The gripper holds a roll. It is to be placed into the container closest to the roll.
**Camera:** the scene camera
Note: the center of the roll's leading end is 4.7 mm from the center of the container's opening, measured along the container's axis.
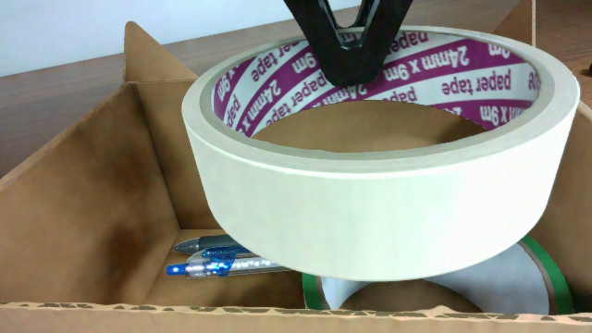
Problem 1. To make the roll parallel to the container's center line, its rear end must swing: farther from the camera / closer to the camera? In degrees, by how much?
0°
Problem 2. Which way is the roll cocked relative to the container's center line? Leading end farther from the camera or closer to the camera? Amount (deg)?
0°
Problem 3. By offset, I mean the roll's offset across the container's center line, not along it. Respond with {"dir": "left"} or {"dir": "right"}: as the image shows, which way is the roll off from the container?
{"dir": "right"}
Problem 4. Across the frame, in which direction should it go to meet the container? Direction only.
left
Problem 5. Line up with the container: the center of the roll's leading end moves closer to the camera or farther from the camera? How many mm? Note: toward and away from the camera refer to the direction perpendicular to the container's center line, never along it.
farther, 16.6 mm
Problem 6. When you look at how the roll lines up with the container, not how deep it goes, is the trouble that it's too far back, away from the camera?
No
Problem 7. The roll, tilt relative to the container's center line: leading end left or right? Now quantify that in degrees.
right, 1°
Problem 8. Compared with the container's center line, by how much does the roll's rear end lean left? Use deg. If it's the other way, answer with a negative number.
1
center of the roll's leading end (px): (364, 156)
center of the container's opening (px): (301, 144)
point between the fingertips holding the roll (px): (352, 74)
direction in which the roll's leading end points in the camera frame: [0.11, 0.83, 0.54]
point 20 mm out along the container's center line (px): (296, 87)
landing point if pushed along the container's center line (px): (364, 170)
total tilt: 1°
